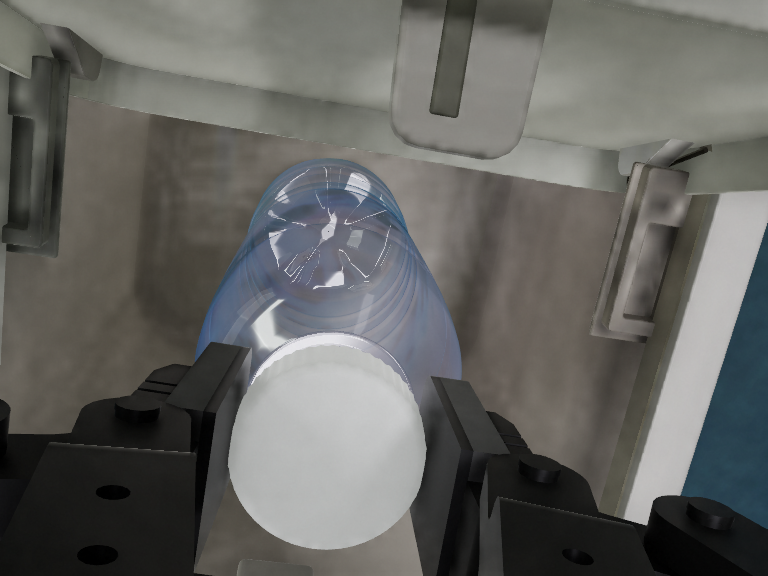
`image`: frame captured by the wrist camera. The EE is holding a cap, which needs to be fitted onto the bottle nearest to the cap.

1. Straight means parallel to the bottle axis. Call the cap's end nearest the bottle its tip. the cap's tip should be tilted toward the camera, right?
yes
